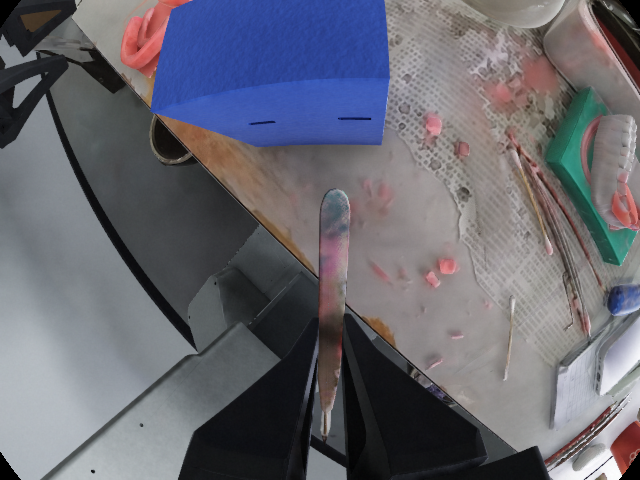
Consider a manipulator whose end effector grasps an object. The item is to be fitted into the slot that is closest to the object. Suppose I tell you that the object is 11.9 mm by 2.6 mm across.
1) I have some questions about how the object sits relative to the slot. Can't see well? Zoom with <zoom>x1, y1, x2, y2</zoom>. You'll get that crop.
<zoom>190, 50, 430, 290</zoom>
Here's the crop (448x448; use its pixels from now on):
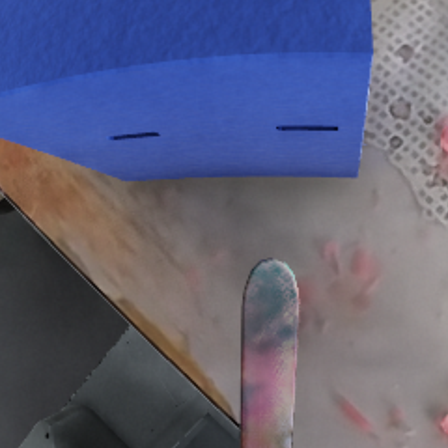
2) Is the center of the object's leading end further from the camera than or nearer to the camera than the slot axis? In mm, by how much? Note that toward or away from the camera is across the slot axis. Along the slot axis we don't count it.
1.3 mm further
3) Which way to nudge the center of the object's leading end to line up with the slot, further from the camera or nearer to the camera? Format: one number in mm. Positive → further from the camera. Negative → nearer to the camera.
-1.3
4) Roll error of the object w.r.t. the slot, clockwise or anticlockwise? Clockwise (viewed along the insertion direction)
Clockwise
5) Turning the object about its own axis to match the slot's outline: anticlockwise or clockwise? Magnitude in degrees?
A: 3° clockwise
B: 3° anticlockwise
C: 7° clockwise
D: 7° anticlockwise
D
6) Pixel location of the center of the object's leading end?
(272, 257)
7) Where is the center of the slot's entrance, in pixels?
(307, 128)
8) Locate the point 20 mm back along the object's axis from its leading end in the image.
(269, 353)
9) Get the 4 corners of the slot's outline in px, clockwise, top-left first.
(275, 125), (338, 126), (338, 130), (277, 130)
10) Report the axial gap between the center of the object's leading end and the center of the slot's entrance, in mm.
27.5
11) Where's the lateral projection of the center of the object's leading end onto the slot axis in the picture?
(304, 258)
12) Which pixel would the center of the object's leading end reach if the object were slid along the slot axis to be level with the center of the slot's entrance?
(274, 129)
